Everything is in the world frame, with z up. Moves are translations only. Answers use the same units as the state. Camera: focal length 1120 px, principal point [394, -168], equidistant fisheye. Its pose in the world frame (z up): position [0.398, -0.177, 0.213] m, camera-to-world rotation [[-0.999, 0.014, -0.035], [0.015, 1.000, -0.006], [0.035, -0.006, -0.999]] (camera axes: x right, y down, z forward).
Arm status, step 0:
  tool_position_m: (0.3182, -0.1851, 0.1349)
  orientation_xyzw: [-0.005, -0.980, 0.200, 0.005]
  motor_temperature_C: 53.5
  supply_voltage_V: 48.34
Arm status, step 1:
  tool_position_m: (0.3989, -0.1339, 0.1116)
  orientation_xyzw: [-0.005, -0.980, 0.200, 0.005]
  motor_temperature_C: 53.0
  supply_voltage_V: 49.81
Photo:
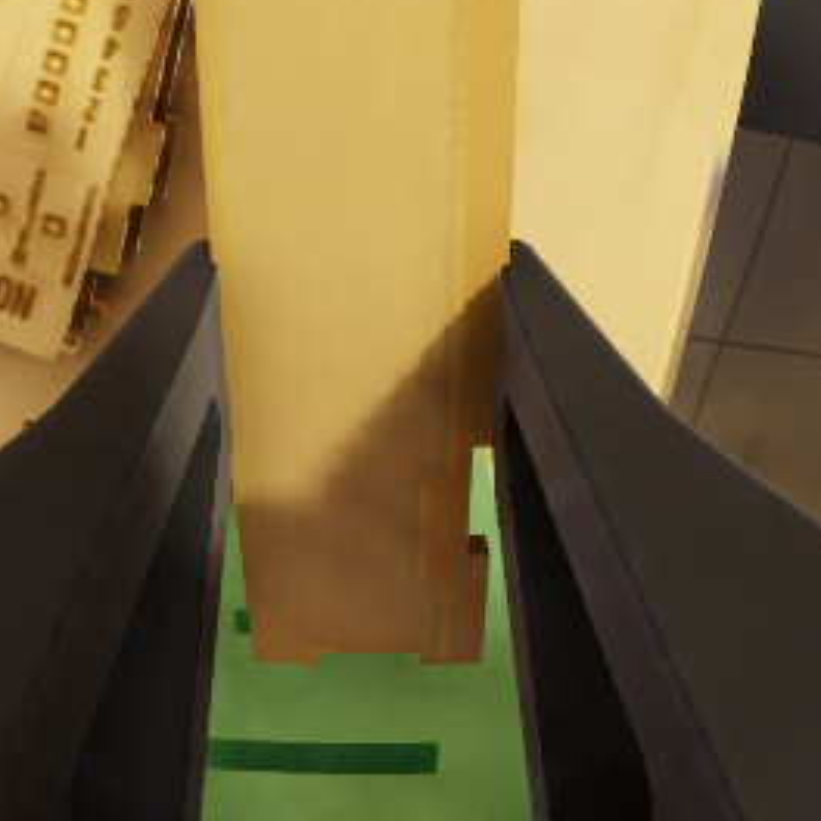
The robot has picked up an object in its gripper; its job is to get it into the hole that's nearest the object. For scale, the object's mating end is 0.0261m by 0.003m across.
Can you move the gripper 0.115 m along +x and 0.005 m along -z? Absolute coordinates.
(0.5139, -0.1339, 0.1066)

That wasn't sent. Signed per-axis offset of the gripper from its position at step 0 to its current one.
(0.0807, 0.0512, -0.0233)

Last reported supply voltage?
49.81 V
